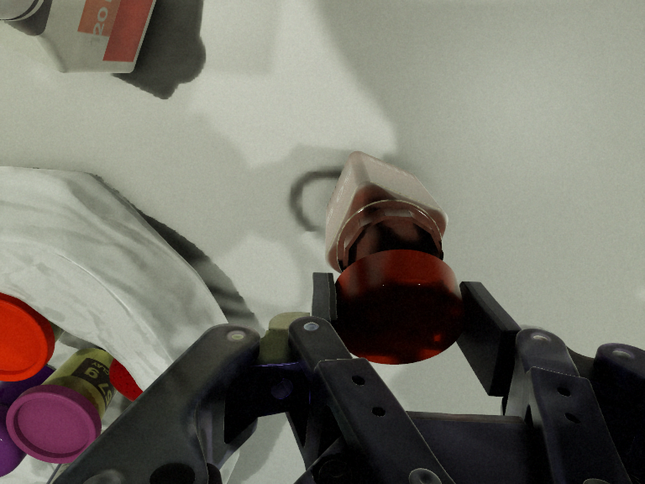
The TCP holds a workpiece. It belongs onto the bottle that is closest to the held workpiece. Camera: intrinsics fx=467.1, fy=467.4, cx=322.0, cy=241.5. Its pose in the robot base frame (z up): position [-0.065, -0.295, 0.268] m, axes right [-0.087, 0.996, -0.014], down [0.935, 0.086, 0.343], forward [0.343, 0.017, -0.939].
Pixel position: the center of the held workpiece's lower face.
[394, 295]
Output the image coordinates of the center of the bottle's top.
[393, 263]
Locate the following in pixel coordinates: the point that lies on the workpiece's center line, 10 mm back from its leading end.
[397, 317]
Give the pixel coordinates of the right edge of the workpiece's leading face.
[458, 282]
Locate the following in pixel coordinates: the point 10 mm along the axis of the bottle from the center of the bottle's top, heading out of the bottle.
[396, 274]
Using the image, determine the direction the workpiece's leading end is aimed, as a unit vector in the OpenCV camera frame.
[0.01, -0.65, 0.76]
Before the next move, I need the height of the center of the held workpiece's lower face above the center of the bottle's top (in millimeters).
15.2 mm
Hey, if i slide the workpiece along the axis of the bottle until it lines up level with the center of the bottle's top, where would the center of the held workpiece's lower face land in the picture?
[389, 277]
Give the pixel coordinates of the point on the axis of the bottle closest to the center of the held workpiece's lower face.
[398, 280]
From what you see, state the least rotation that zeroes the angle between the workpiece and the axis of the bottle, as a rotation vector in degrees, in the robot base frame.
[2, -20, 0]
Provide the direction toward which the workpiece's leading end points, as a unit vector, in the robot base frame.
[-0.35, -0.03, -0.94]
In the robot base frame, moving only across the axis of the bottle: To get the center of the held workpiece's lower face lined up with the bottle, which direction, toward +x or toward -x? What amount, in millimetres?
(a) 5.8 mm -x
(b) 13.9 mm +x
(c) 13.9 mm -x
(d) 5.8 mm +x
a
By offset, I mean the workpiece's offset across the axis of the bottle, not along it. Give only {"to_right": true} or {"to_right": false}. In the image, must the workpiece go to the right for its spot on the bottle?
{"to_right": true}
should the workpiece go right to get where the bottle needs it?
yes
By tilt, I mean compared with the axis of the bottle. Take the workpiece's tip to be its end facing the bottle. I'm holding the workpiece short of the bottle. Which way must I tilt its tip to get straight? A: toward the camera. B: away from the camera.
B
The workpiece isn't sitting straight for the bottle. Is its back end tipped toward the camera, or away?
Away
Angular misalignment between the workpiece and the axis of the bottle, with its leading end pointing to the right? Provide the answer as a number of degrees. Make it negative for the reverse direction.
6
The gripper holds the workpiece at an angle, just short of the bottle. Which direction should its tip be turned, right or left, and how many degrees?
Left, 6 degrees
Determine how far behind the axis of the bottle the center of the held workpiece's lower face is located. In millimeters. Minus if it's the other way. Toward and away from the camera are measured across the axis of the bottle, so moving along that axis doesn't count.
5.1
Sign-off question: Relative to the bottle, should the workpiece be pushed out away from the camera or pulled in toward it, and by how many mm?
In toward the camera, 5.1 mm
